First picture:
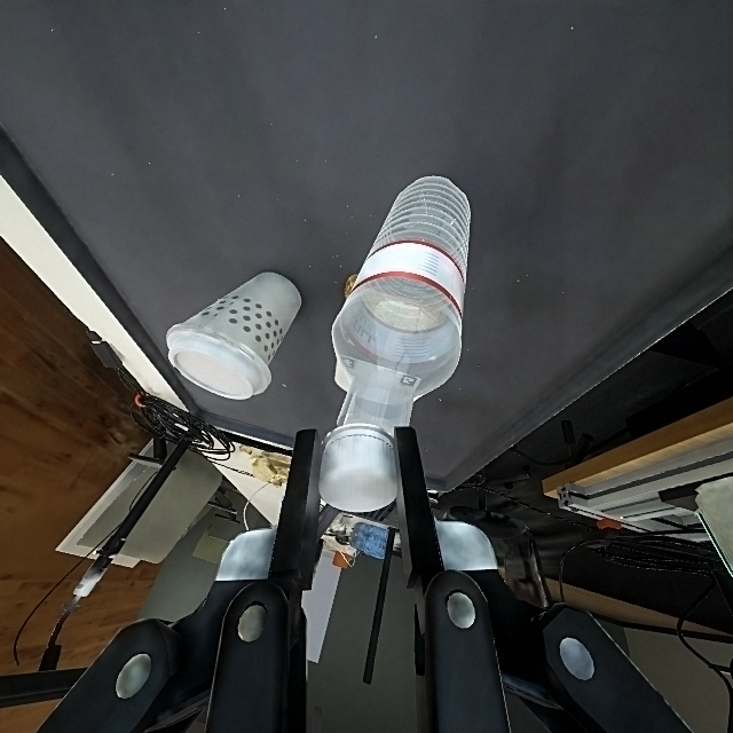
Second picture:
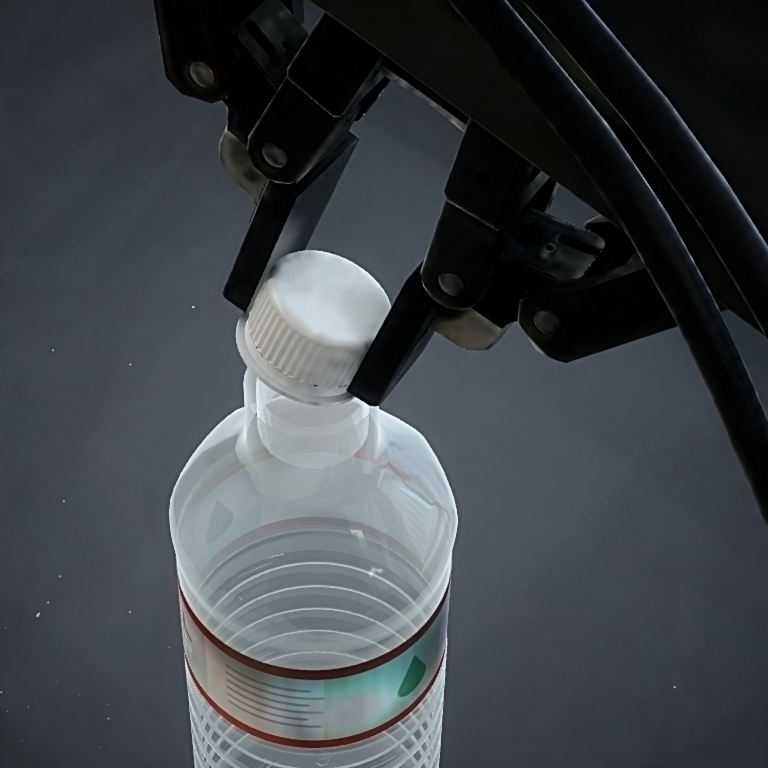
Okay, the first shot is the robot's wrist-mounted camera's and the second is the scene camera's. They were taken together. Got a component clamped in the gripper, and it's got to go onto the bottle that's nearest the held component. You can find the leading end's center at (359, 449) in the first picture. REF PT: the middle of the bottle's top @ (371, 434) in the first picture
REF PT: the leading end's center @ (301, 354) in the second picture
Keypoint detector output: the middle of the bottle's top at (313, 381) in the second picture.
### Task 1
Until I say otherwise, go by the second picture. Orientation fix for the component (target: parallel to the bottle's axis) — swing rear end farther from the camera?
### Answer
no
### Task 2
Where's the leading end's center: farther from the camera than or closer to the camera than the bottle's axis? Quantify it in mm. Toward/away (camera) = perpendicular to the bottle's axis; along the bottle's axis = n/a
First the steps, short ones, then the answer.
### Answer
The second picture: leading end at (301, 354), bottle at (313, 381)
The first picture: leading end at (359, 449), bottle at (371, 434)
Let g be the gap along the axis, d the offset away from the second picture's camera, and s the offset to the right in the second picture
s ≈ -2.2 mm
In the second picture it looks 5.3 mm out along the axis: 0.62 g + 0.78 d = 5.3
In the first picture it looks 5.9 mm out along the axis: 0.91 g - 0.32 d - 0.27 s = 5.9
Solving: g = 6.4 mm, d = 1.7 mm
=> farther, 1.7 mm
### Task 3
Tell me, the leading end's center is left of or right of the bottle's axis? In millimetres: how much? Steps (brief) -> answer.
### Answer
Leading end at (301, 354), bottle at (313, 381)
Gap along the axis ≈ 6.5 mm
Pushed straight on, it lands at (301, 375)
Its miss has a component of 11.6 px left
Scale that way ≈ 5.15 px/mm
Offset = 11.6 / 5.15 = 2.3 mm
=> left, 2.3 mm
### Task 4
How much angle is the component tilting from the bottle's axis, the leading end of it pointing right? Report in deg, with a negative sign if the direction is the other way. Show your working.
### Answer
Leading end at (301, 354)
10 mm back along its center line: (320, 318)
If it were straight, that would be at (301, 320)
The difference has a component of 19.0 px right
At about 5.29 px/mm, that's 19.0 / 5.29 = 3.6 mm
Its rear end leans asin(3.6 / 10) = 21° that way, so its leading end points left
=> -21
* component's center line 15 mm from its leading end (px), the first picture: (358, 488)
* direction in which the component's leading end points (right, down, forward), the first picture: [-0.01, -0.57, 0.82]
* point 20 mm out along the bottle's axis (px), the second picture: (313, 315)
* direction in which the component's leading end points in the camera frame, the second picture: [-0.38, 0.66, 0.65]
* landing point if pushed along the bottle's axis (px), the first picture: (364, 432)
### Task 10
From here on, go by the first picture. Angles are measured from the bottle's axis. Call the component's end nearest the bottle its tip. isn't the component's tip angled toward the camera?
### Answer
no
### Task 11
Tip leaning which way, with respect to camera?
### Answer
Away from the camera.
